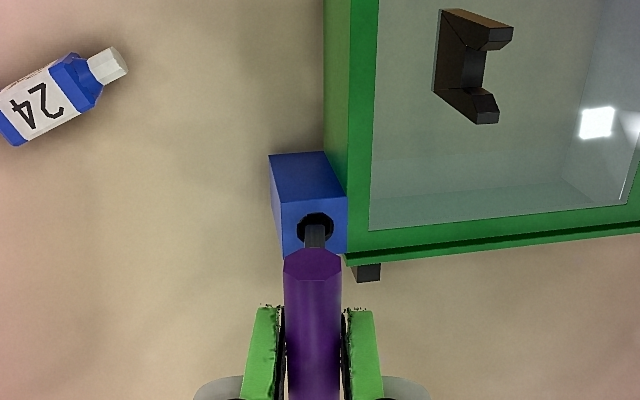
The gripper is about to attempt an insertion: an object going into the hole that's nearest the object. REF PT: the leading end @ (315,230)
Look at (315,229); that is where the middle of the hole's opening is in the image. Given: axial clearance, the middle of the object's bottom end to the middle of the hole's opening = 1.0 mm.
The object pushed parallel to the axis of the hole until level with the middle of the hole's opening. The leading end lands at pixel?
(314,229)
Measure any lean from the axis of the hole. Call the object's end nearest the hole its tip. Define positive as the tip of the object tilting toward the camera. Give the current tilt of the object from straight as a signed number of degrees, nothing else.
-4
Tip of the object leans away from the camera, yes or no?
Yes
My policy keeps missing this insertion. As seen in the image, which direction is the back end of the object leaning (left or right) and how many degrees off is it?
Left, 10 degrees
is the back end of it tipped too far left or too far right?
left
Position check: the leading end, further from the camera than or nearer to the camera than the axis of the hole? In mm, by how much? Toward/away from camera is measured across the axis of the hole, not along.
0.1 mm further
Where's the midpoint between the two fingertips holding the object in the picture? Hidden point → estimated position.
(313,340)
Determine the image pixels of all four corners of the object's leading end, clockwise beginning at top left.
(306,223), (323,223), (323,237), (306,237)
